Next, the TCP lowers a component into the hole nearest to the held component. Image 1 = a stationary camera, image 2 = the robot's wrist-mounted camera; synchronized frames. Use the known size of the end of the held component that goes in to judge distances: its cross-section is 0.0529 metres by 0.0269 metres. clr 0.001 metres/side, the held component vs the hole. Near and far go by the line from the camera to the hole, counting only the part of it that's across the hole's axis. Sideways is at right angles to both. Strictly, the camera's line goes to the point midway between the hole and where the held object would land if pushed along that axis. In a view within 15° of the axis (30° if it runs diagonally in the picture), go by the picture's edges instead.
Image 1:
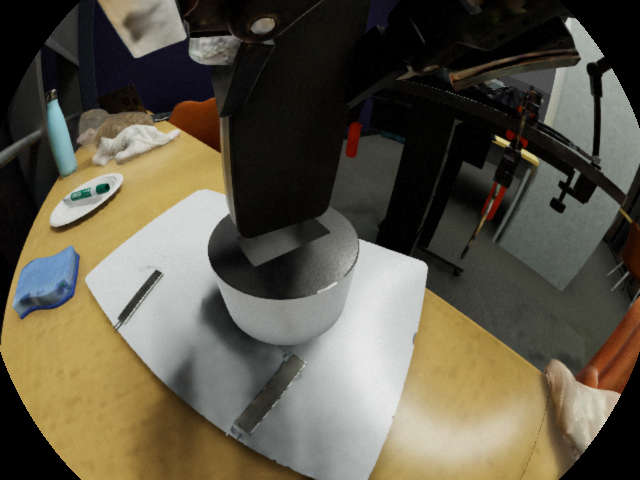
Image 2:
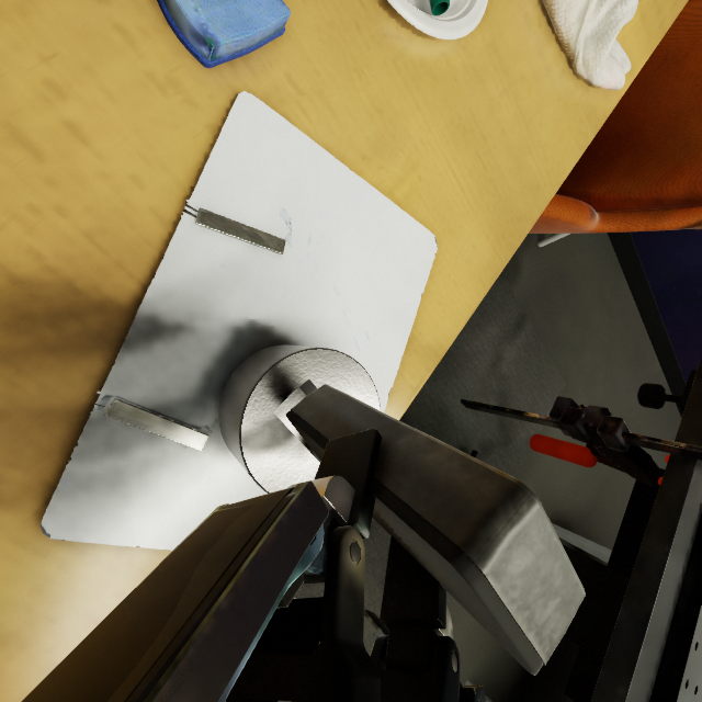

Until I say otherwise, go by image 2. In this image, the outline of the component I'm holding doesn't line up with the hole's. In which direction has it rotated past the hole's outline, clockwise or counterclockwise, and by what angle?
Clockwise, 4.1°.

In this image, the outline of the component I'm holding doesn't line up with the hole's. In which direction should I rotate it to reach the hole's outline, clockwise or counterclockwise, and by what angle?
Counterclockwise, 4.1°.

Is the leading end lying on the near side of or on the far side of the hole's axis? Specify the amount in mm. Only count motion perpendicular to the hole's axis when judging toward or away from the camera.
4.8 mm to the near side

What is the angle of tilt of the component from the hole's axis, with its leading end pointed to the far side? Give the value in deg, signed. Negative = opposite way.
+1.1

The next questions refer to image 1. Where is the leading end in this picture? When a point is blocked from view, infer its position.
(277, 213)

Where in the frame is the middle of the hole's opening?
(283, 235)

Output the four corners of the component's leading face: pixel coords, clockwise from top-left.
(230, 211), (301, 192), (324, 216), (246, 241)

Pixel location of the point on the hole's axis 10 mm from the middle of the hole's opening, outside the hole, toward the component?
(282, 222)

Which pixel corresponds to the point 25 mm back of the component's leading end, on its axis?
(278, 173)

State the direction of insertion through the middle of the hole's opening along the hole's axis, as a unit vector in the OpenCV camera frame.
[-0.08, 0.76, 0.65]

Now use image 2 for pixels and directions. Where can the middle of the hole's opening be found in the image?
(318, 425)

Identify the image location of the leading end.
(326, 429)

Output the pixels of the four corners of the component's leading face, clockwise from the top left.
(284, 415), (322, 383), (363, 442), (330, 473)

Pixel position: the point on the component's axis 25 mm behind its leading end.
(346, 445)

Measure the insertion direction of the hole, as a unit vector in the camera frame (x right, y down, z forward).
[-0.52, -0.04, 0.85]

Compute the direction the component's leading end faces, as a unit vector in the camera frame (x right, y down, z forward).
[-0.46, -0.12, 0.88]

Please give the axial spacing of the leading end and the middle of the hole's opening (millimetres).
18.9

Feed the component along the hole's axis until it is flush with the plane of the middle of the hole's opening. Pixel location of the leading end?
(312, 422)

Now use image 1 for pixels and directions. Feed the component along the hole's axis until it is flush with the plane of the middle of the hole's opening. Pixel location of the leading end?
(278, 239)

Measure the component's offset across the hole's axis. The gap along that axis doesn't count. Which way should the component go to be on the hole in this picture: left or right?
right
